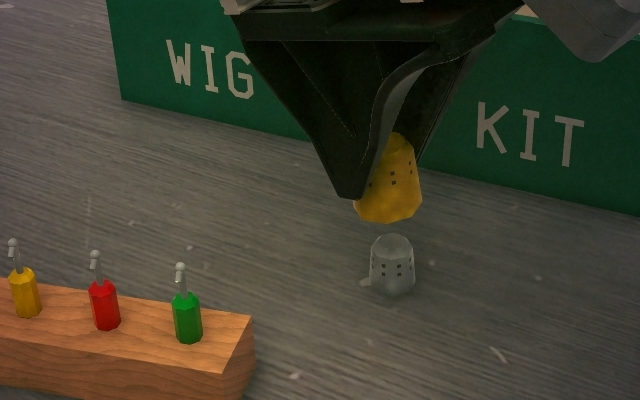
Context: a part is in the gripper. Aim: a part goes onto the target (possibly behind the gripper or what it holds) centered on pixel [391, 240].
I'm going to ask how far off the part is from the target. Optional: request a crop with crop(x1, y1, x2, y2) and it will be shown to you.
crop(330, 130, 470, 270)
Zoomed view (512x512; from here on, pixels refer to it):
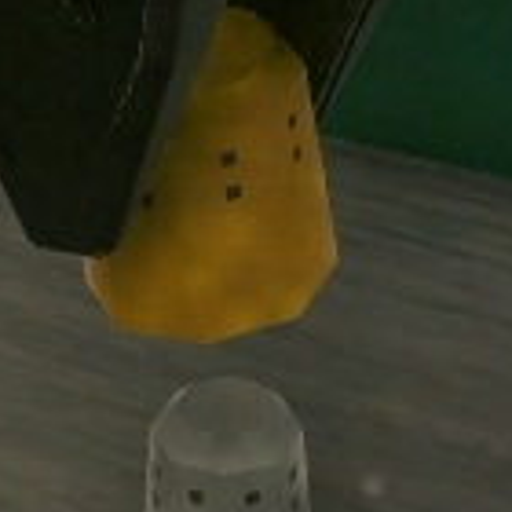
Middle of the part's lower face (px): x=211, y=273
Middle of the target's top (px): x=226, y=405
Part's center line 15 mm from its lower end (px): x=196, y=155
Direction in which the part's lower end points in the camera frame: [0.14, 0.83, 0.54]
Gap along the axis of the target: 18.4 mm
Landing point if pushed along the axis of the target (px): x=213, y=412
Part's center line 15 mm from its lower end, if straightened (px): x=210, y=155
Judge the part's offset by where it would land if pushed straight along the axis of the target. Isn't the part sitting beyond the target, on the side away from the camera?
No
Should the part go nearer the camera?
No
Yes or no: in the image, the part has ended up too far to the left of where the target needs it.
Yes
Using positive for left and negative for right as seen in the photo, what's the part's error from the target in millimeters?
+1.4 mm
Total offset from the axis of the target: 1.9 mm
